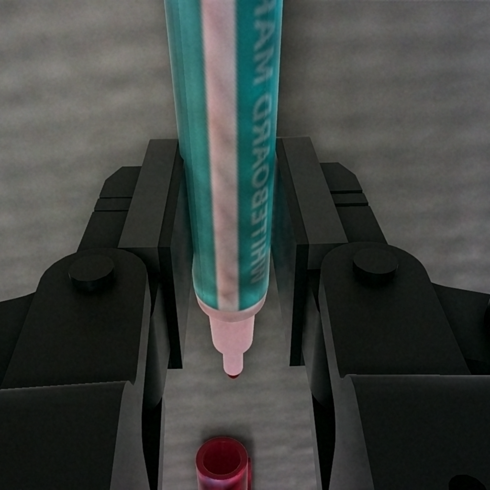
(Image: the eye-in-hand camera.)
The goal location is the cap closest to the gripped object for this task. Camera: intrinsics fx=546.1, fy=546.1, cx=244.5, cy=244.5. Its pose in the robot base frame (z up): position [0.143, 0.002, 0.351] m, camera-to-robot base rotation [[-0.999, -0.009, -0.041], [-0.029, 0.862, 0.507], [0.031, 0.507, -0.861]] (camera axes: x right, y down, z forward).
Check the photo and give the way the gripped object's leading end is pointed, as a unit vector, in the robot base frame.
[-0.03, 0.95, -0.30]
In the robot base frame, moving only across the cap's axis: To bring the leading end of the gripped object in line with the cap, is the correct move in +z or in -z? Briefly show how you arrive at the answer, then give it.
Move right ≈ -4.3 mm, along [-1.00, -0.04, -0.03]
Move away from the camera ≈ -2.5 mm, along [0.03, 0.00, -1.00]
z: -4.3 × -0.03 + -2.5 × -1.0 = 2.6 mm
Answer: +z
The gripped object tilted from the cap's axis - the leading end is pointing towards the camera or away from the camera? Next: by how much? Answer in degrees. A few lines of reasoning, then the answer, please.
If it were straight, the gripped object would be seen about 46° from end-on
It's seen about 29° from end-on
Its rear end leans 46 - 29 = 17° towards the camera, so its leading end points away from the camera
Answer: 17° away
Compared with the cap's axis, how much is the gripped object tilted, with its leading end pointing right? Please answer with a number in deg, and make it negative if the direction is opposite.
0
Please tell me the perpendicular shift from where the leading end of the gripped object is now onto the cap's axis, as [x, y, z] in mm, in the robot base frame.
[4.2, 0.2, 2.6]
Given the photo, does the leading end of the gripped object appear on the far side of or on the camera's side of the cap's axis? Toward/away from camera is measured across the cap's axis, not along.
far side
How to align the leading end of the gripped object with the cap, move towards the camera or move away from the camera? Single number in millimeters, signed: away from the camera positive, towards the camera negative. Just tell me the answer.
-2.5
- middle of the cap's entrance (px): (221, 457)
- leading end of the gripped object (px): (233, 375)
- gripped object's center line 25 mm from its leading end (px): (232, 324)
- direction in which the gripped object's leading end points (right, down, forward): [0.00, 0.67, 0.74]
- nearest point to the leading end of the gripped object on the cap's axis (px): (218, 382)
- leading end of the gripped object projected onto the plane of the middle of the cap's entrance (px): (235, 449)
